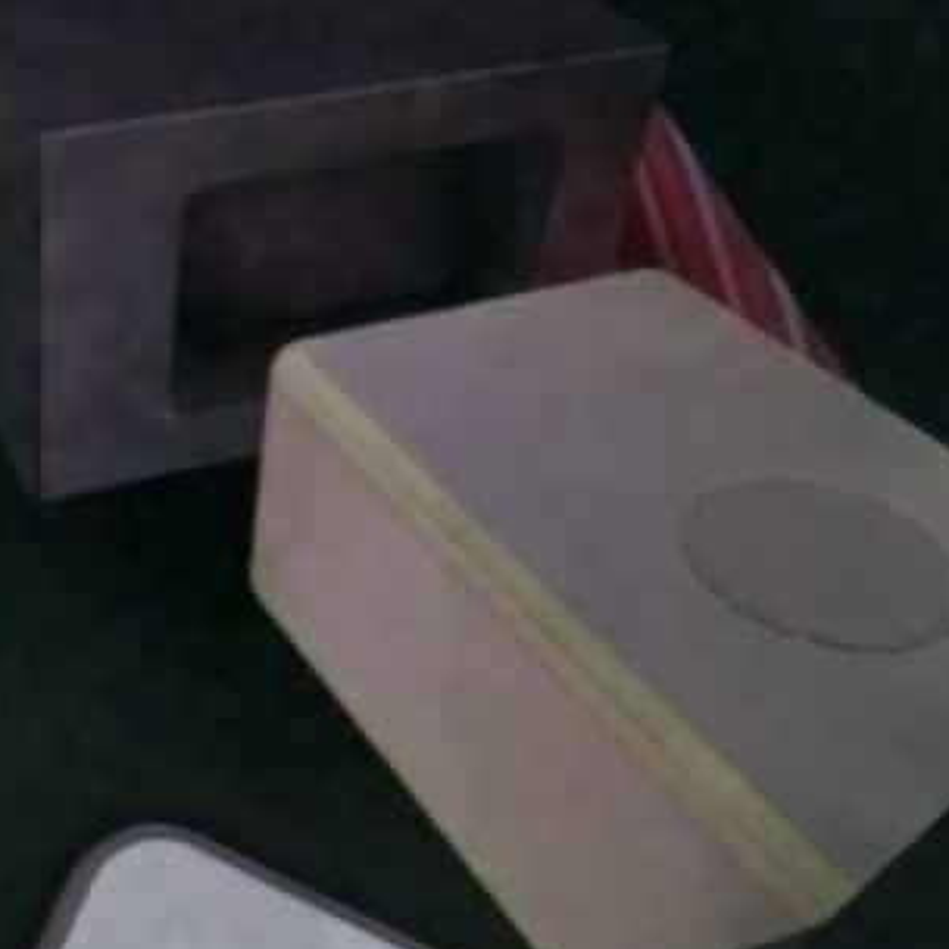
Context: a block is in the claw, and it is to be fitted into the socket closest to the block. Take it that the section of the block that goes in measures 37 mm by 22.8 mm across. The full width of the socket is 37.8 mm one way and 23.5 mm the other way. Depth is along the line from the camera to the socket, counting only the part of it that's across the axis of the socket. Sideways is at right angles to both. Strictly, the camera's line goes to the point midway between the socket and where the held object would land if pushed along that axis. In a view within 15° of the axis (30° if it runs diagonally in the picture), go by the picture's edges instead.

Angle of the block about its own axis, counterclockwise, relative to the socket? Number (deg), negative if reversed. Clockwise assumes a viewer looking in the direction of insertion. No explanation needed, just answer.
-1

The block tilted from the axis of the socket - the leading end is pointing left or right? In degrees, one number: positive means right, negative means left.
-4

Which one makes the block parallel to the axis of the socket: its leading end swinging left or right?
right

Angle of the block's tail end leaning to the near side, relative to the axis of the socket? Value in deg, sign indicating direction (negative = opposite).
1
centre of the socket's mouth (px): [366, 274]
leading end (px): [448, 417]
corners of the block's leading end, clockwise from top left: [264, 333], [655, 258], [598, 486], [241, 576]
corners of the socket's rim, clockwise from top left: [182, 188], [569, 126], [519, 345], [167, 418]
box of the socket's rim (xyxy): [167, 126, 569, 418]
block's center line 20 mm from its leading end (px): [605, 561]
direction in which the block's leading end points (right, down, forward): [-0.39, -0.52, 0.76]
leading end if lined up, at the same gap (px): [487, 397]
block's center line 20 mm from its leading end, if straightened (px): [595, 575]
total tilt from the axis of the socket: 4°
